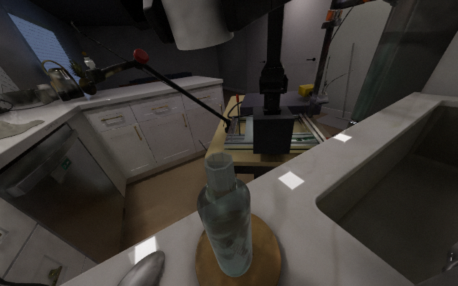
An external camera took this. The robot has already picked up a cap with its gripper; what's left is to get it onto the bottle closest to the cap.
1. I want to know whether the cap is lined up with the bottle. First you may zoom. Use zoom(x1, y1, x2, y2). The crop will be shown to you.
zoom(60, 0, 330, 270)
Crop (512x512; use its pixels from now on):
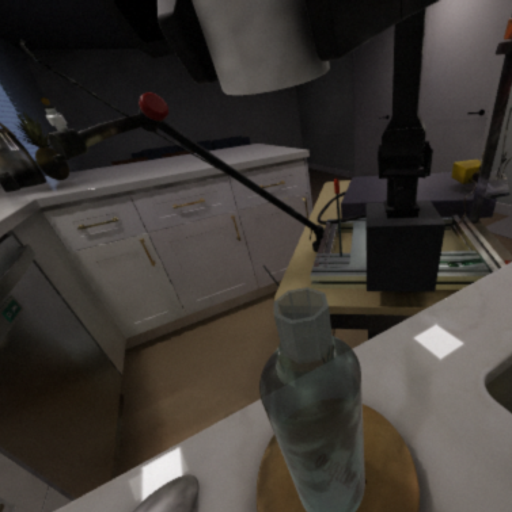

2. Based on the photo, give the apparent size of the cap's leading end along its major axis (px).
109 px

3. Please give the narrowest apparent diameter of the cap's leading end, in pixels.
19 px

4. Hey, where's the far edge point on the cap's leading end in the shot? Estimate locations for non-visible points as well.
[273, 71]

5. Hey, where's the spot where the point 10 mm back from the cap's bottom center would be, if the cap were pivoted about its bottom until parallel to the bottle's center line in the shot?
[266, 16]

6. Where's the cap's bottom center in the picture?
[276, 79]

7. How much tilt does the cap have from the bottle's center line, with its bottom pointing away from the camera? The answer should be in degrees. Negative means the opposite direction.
13

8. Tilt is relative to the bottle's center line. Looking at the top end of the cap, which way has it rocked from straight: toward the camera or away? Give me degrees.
Toward the camera, 13°

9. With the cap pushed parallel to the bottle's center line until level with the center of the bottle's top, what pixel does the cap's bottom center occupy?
[308, 295]

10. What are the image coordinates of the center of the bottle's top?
[300, 303]

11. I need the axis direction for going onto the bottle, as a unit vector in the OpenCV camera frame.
[0.10, 0.85, 0.52]

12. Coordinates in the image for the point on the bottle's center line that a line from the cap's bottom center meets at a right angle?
[260, 79]

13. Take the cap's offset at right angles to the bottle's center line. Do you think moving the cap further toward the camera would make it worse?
No

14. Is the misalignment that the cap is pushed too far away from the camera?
Yes

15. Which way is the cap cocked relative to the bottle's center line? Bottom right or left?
right

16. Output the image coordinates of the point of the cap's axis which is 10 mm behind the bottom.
[261, 15]

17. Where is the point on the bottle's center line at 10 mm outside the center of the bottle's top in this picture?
[295, 277]

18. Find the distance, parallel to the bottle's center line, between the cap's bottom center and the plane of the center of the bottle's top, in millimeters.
57.6 mm

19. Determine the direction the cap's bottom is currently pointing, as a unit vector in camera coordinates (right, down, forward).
[0.15, 0.69, 0.70]
